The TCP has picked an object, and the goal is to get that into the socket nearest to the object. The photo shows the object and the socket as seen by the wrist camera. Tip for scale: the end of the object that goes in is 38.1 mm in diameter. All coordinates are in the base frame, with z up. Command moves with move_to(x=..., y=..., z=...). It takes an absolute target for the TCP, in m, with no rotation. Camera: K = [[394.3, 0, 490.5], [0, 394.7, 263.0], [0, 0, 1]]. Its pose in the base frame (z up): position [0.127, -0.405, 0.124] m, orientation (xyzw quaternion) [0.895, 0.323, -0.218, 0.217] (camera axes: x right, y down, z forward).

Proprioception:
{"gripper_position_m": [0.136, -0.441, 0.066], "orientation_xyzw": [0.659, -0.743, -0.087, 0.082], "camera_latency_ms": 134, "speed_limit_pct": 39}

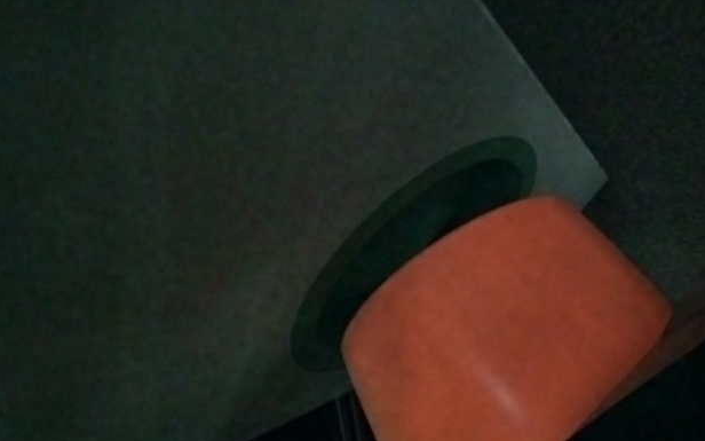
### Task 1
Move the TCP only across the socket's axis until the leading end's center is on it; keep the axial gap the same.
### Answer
move_to(x=0.136, y=-0.447, z=0.061)
